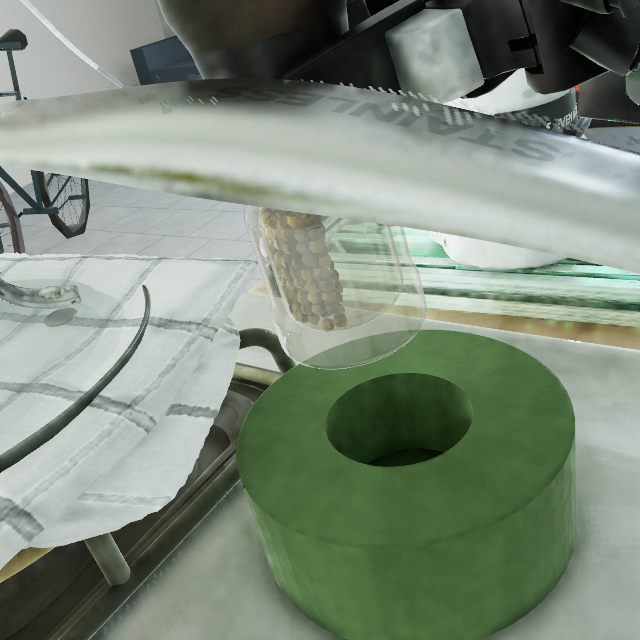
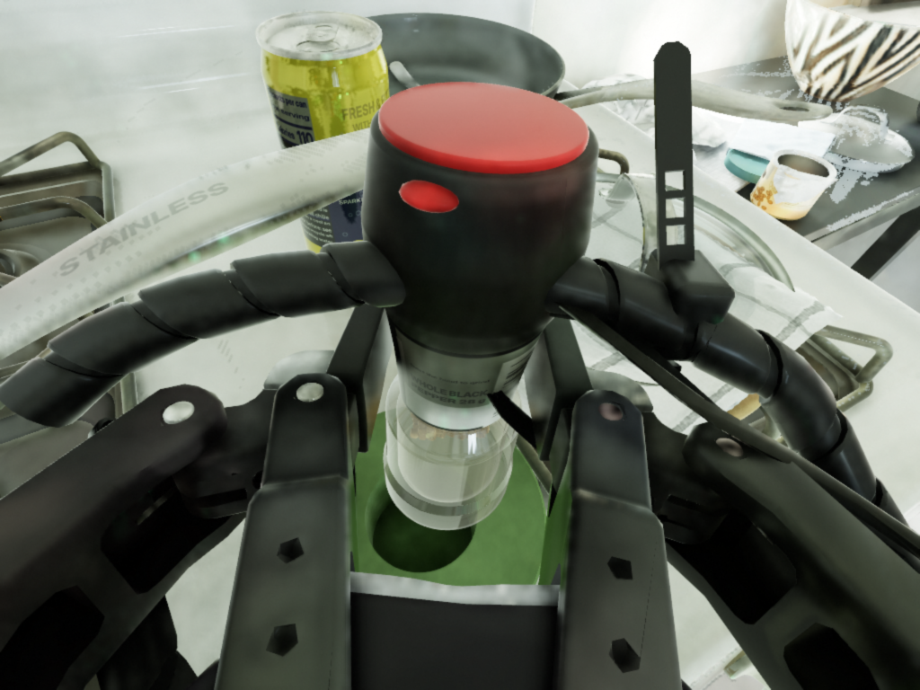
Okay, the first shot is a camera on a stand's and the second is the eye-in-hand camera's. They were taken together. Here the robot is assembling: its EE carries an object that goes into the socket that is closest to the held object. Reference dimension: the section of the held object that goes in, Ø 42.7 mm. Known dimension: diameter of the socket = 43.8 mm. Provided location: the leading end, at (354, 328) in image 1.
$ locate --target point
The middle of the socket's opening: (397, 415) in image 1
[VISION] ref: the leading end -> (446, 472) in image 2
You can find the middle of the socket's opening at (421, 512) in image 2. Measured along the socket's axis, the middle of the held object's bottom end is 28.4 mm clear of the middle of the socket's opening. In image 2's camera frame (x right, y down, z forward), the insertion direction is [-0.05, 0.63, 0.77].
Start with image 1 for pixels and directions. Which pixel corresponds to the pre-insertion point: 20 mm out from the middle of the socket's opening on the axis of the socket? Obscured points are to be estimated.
(387, 359)
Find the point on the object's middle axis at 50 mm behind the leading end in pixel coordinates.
(306, 162)
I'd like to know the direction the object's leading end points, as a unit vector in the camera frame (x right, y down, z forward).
[0.26, 0.84, 0.48]
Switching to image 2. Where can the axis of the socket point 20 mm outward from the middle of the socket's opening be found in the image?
(420, 492)
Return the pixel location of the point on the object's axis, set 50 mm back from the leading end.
(456, 383)
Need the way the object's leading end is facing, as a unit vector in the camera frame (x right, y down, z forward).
[-0.07, 0.68, 0.73]
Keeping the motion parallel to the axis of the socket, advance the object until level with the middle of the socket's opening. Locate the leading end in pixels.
(444, 502)
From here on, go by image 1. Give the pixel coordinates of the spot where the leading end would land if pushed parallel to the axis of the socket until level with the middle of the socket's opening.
(370, 407)
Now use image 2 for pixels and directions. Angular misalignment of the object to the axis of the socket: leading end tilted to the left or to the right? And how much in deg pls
Left, 1 degree
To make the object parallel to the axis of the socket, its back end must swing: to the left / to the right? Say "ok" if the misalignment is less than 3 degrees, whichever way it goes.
ok
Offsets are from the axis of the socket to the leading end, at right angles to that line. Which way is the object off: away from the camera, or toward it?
away
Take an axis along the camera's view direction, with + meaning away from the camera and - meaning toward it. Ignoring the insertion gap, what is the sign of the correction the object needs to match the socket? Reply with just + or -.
-
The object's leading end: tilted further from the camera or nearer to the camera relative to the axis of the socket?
Nearer
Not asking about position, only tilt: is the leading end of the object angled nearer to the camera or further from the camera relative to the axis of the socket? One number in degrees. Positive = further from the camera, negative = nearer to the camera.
-4
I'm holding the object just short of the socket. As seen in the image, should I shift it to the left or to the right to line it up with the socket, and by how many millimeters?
To the left, 9.0 mm
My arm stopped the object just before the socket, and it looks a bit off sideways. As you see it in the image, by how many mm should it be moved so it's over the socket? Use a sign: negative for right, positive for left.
+9.0 mm
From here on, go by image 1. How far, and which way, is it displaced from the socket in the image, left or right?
7.6 mm left
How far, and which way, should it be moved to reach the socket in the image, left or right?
7.6 mm right
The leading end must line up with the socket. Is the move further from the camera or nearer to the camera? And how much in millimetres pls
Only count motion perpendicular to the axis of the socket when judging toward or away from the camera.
Nearer, 6.1 mm
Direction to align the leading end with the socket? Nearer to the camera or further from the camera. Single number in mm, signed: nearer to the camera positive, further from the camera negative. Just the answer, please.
6.1
